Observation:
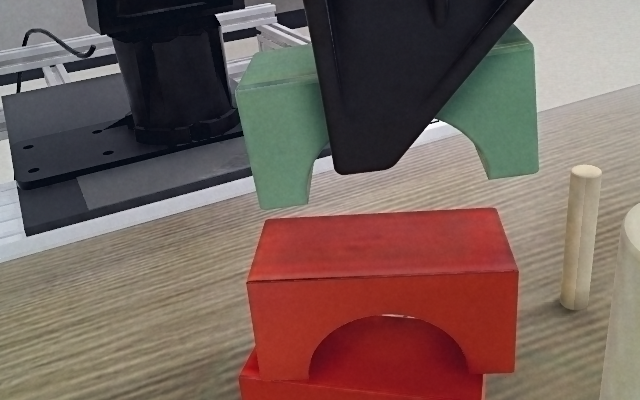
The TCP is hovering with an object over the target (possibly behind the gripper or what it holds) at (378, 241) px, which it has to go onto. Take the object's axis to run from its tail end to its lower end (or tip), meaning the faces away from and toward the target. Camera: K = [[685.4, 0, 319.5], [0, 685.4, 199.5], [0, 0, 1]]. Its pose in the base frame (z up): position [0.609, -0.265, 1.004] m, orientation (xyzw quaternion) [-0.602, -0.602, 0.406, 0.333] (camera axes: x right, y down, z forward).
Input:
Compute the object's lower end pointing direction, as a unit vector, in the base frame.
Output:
[0.01, 0.08, -1.00]
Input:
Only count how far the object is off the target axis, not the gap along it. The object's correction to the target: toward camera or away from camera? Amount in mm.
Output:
Toward camera, 7.5 mm.
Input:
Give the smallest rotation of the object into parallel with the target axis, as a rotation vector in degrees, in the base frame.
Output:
[-5, 0, 0]
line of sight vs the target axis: 59 deg
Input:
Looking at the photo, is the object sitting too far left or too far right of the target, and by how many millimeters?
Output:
Too far right, 4.3 mm
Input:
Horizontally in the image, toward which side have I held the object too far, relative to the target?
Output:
The right.
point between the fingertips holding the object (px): (365, 142)
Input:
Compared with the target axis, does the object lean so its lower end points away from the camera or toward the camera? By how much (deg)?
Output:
0 deg
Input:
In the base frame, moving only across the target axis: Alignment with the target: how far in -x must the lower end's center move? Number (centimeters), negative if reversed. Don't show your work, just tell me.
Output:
-0.75
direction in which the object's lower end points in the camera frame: [0.17, 0.88, 0.43]
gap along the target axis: 1.60 cm
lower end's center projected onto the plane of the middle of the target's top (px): (396, 225)
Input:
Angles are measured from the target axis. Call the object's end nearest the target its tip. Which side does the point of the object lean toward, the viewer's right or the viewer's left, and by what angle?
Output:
The viewer's right, 5°
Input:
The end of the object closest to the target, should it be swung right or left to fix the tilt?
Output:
It should be swung left.
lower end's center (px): (393, 166)
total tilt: 5 deg
